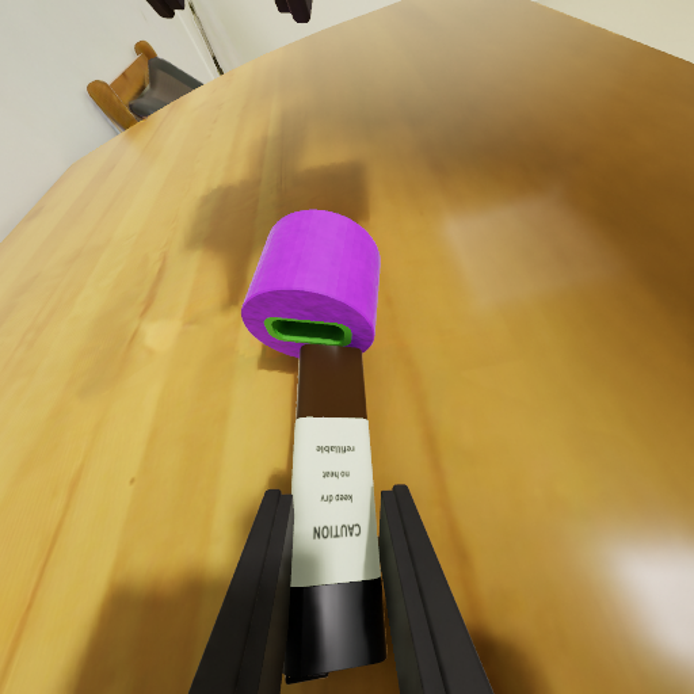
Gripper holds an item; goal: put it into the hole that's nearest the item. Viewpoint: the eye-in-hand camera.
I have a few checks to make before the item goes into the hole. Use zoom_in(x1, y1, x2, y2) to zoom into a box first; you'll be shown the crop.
zoom_in(80, 300, 440, 660)
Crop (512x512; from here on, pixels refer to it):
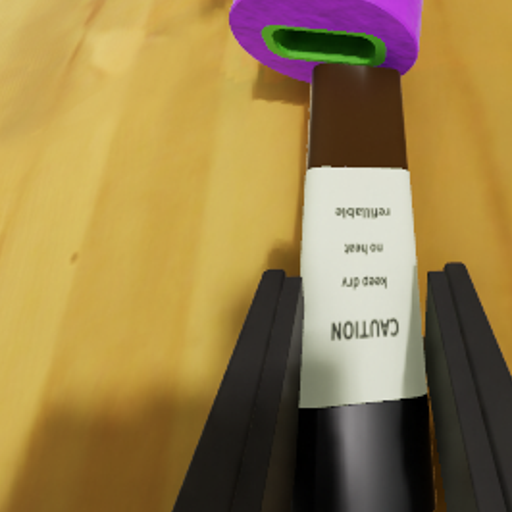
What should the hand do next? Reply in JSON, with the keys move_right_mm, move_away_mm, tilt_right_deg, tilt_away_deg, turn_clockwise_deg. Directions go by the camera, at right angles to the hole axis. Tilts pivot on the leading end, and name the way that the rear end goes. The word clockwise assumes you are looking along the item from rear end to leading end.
{"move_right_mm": -9.7, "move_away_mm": -5.6, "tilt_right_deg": -8, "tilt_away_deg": 4, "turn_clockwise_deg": -13}
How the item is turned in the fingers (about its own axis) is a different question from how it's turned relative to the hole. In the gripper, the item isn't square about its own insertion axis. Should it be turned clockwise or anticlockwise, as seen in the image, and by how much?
anticlockwise, 11°
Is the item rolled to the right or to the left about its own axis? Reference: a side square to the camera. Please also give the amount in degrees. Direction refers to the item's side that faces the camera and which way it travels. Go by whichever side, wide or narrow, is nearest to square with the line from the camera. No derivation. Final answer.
11° right
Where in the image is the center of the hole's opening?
[324, 47]
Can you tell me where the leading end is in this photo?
[356, 75]
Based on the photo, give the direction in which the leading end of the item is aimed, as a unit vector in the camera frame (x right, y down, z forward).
[-0.04, -0.86, 0.51]
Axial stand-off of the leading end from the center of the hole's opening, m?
0.0037 m
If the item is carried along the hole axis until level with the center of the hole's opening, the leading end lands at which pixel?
[358, 63]
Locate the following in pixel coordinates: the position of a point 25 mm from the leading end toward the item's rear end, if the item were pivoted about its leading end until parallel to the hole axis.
[341, 166]
